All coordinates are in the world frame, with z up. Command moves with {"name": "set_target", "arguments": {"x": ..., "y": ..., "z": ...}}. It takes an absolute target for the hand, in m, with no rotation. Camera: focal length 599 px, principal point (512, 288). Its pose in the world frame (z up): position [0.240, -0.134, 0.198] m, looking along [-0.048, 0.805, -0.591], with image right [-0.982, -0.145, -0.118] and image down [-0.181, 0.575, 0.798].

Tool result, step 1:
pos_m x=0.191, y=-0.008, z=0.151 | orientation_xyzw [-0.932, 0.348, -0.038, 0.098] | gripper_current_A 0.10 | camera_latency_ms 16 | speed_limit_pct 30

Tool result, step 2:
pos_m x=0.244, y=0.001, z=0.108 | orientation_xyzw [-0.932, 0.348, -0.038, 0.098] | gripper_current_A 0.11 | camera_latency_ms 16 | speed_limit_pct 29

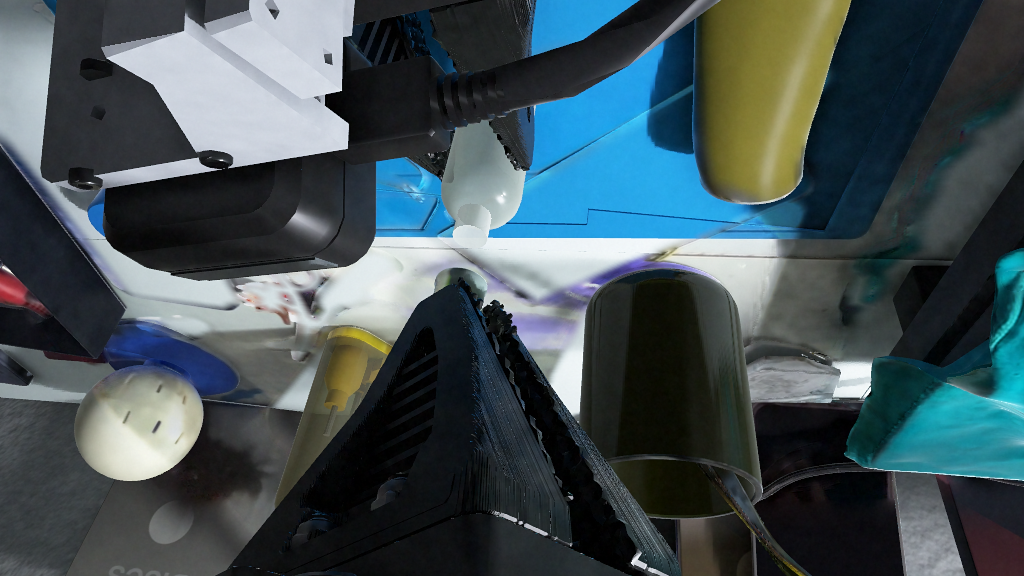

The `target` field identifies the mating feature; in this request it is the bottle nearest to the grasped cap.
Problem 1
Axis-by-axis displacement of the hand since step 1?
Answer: x=0.053, y=0.009, z=-0.043
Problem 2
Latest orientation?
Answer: [-0.932, 0.348, -0.038, 0.098]
